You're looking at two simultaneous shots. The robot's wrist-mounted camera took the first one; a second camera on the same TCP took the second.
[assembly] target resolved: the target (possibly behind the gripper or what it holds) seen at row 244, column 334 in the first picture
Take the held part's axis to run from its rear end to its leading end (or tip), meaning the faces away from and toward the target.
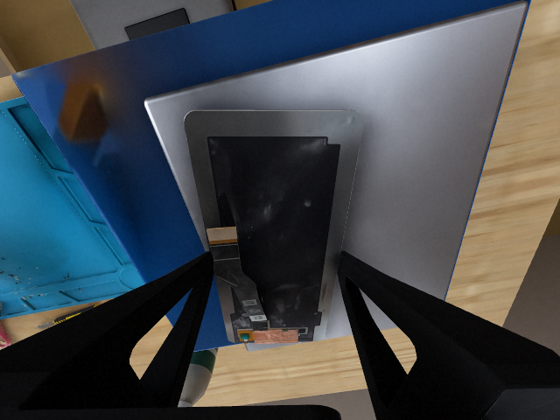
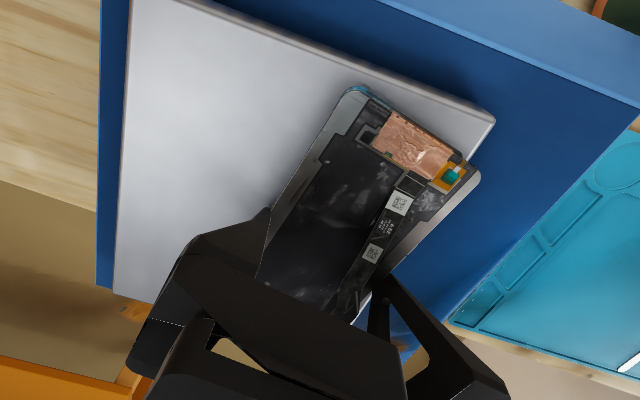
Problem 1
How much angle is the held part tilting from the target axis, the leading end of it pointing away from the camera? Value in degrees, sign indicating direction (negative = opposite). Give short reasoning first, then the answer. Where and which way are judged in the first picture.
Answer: If it were straight, the held part would be seen about 40° from end-on
It's seen about 42° from end-on
Its rear end leans 42 - 40 = 2° away from the camera, so its leading end points towards the camera
So: -2
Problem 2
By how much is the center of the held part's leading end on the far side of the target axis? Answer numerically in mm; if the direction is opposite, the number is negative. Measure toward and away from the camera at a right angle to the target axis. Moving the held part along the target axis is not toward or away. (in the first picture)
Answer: 0.0
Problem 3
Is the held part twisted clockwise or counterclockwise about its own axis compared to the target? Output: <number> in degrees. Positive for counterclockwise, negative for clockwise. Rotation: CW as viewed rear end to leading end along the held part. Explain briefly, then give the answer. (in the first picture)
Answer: Across its leading end, its midline runs from [213, 261] to [338, 260]
Matched to the target, that would run from [215, 270] to [339, 251]
So it's rolled about 10° clockwise
So: -10
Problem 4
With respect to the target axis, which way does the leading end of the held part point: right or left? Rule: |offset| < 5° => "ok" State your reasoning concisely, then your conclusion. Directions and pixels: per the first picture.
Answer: Leading end at [276, 261]
20 mm back along its center line: [276, 288]
If it were straight, that would be at [276, 288]
The difference has a component of 0.6 px left
At about 1.98 px/mm, that's 0.6 / 1.98 = 0.3 mm
Its rear end leans asin(0.3 / 20) = 1° that way, so its leading end points right
So: ok
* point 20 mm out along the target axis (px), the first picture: [346, 268]
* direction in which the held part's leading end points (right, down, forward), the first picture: [-0.02, -0.45, 0.89]
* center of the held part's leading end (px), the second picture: [325, 248]
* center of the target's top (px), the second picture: [262, 226]
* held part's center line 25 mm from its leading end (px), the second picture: [323, 282]
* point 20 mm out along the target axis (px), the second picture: [253, 251]
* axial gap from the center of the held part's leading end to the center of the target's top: 3.2 mm
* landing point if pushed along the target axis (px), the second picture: [326, 245]
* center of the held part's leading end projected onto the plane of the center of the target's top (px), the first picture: [276, 257]
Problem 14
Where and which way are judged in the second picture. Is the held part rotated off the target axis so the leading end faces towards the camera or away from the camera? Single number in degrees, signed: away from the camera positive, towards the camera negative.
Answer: 1
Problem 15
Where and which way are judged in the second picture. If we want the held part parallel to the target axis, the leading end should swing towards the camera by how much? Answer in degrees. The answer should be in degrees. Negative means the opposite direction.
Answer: 1
